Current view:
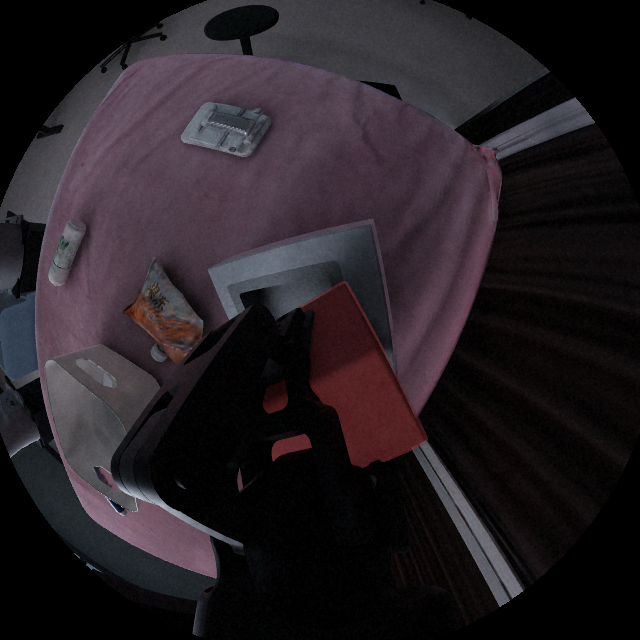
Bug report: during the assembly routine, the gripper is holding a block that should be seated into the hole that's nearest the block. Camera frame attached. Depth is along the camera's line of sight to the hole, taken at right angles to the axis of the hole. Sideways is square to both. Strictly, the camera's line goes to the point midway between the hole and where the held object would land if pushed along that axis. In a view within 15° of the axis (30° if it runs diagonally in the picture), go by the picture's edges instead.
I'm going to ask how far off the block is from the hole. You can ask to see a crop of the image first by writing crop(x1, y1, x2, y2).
crop(150, 160, 500, 510)
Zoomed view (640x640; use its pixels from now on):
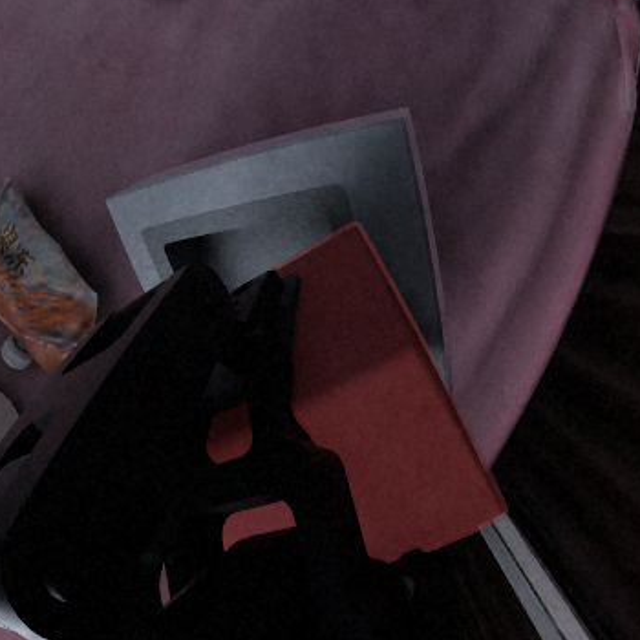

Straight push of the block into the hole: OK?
No. Tilt the block's back end 15° left and 11° away from the camera, pivoting on its leading end. Twist it 15° clockwise, as seen from its back end. Shift the block 24 mm left and 11 mm away from the camera. Then push it straight in.

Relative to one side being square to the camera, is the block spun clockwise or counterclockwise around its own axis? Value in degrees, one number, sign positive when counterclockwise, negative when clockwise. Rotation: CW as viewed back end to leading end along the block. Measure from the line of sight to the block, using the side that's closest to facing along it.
24

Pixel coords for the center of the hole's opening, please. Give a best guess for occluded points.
[264, 310]

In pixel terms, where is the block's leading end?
[316, 347]

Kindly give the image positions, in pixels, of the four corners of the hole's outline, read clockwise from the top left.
[161, 244], [326, 210], [369, 374], [222, 380]

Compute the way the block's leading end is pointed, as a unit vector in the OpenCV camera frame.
[-0.06, -0.45, 0.89]

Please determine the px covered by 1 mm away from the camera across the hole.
1.9

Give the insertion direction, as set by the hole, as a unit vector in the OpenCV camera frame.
[0.25, -0.49, 0.83]

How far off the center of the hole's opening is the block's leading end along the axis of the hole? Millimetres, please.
18 mm

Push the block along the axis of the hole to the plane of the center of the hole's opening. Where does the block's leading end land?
[327, 319]
